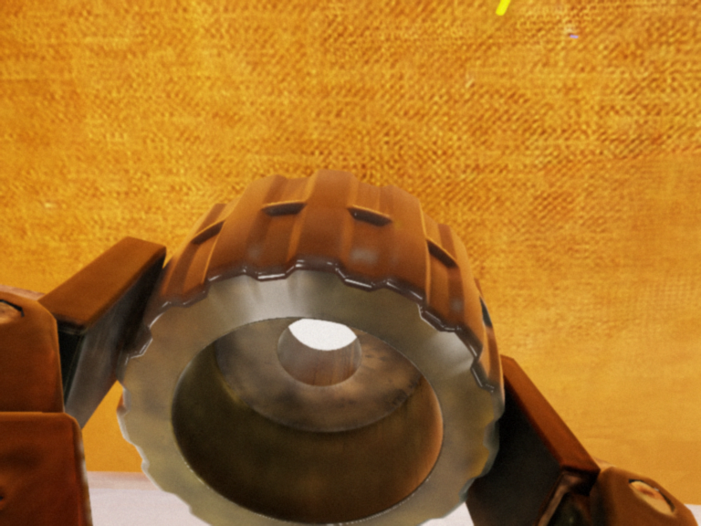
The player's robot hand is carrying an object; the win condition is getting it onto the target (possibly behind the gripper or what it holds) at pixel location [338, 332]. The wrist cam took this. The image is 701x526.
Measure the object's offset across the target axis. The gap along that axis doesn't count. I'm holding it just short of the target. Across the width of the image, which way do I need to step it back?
To the right.

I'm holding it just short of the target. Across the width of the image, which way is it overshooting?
To the left.

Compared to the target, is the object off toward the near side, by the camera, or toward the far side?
Toward the near side, 6.2 mm.

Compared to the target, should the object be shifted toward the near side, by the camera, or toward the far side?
Toward the far side, 6.2 mm.

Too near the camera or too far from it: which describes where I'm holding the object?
Too near the camera.

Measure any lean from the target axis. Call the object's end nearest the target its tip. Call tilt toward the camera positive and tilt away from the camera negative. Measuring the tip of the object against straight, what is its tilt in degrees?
+5°

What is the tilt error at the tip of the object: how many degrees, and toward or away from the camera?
5° toward the camera
